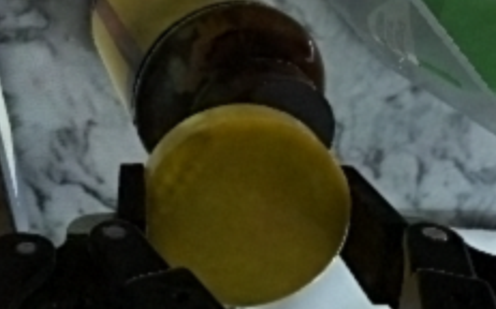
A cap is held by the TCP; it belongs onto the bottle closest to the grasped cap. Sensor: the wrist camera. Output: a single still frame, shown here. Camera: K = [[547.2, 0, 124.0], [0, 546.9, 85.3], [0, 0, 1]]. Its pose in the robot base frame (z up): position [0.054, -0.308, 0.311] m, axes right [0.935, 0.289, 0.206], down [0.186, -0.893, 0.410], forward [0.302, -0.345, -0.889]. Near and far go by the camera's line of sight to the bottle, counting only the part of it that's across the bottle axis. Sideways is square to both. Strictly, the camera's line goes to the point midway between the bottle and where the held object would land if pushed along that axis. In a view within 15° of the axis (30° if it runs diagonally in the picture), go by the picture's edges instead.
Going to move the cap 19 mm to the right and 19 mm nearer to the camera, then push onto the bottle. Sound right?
No. That move goes the wrong way. Swing the cap's rear end 6° to the right and 15° further from the camera, pivoting on its leading end. Shift the cap 19 mm to the right and 19 mm further from the camera. Then slide it straight on.
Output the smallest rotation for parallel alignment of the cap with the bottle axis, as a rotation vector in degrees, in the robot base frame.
[4, 15, 0]
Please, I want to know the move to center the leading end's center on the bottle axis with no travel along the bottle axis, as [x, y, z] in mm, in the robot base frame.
[26.3, 3.6, 0.0]
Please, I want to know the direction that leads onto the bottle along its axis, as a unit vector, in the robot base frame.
[0.00, 0.00, -1.00]
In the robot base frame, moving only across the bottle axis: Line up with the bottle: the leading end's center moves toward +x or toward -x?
+x
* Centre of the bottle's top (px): (270, 145)
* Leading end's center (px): (235, 195)
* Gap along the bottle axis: 31 mm
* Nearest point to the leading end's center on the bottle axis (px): (315, 196)
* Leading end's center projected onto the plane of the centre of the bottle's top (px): (201, 142)
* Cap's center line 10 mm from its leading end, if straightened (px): (249, 216)
